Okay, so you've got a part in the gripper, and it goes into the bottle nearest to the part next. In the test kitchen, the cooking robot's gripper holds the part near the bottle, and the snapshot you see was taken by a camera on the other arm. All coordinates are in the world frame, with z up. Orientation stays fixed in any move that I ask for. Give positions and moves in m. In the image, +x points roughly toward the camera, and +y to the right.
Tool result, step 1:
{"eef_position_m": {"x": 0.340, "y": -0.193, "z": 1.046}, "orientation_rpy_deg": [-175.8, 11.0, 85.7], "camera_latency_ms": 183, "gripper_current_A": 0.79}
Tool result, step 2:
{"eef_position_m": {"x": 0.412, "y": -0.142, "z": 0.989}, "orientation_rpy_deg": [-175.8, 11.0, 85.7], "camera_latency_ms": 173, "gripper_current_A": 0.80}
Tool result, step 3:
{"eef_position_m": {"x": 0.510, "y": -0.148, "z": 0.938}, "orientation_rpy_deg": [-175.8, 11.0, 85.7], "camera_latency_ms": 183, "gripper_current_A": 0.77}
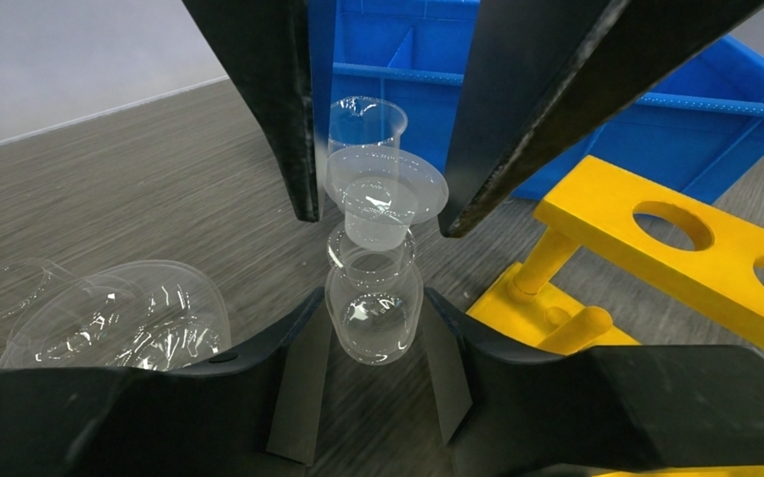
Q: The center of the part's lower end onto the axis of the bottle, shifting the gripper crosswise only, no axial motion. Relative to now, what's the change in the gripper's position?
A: {"x": 0.001, "y": -0.002, "z": 0.000}
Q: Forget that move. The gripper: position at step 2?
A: {"x": 0.412, "y": -0.142, "z": 0.989}
